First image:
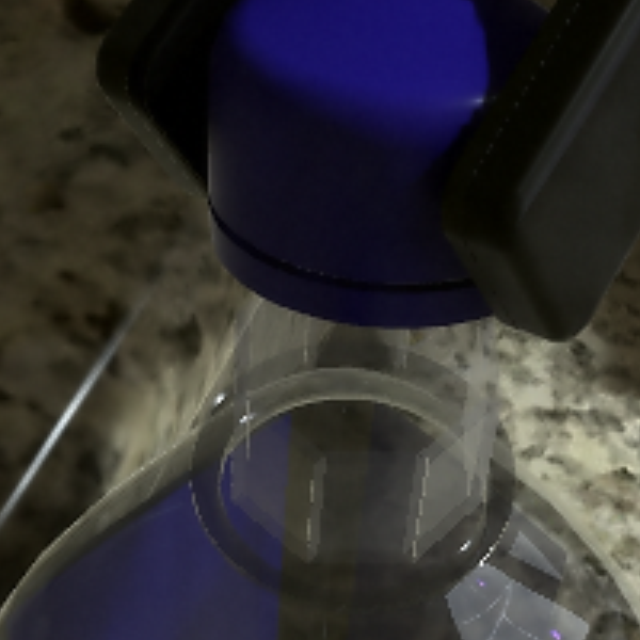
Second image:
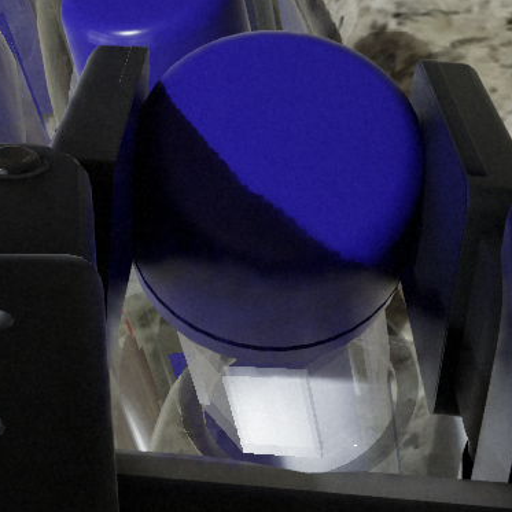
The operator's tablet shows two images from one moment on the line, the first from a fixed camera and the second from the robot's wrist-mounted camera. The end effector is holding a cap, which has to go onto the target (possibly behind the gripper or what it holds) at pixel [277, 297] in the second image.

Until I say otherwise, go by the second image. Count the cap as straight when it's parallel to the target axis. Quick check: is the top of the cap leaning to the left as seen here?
No.
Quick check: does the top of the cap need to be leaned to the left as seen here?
Yes.
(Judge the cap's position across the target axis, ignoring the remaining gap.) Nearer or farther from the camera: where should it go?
farther
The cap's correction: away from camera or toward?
Away from the camera.
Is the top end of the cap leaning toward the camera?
Yes
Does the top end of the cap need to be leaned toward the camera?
No
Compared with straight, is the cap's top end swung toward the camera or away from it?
The top end is swung toward the camera.
